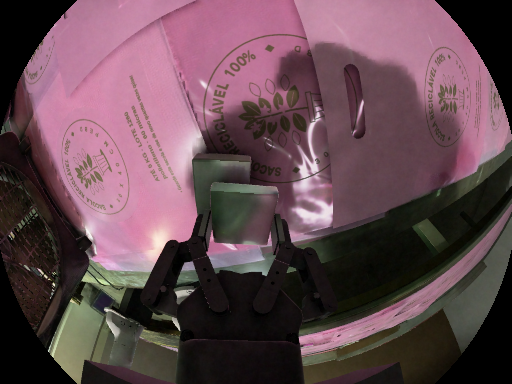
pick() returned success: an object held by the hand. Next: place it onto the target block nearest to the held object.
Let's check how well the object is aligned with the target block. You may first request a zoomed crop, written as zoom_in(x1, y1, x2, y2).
zoom_in(160, 120, 350, 310)
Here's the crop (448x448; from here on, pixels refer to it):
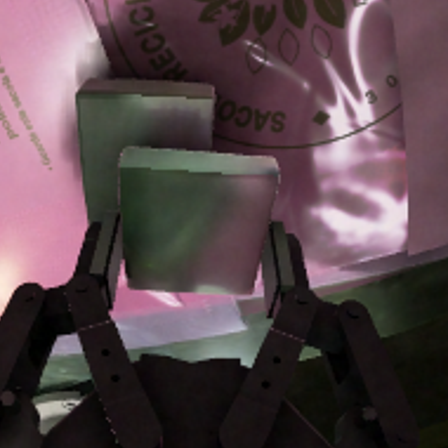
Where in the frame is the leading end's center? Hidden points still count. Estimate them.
(194, 219)
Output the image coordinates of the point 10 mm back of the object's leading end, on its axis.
(194, 235)
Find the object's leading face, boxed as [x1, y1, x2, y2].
[122, 144, 276, 275]
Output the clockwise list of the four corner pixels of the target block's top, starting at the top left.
(72, 91), (215, 98), (203, 255), (89, 247)
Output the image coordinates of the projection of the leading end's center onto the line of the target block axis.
(141, 189)
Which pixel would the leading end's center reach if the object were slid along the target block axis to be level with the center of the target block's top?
(195, 211)
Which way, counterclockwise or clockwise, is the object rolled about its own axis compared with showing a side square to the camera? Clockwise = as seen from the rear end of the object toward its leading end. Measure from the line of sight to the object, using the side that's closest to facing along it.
clockwise
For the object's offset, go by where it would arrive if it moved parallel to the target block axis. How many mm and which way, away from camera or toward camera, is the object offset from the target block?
10.9 mm away from the camera.
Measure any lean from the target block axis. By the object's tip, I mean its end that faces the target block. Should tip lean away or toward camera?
away
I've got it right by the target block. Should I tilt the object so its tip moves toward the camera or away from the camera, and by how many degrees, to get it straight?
Tip away from the camera, 4.1°
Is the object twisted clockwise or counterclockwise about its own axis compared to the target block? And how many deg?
0.8° clockwise
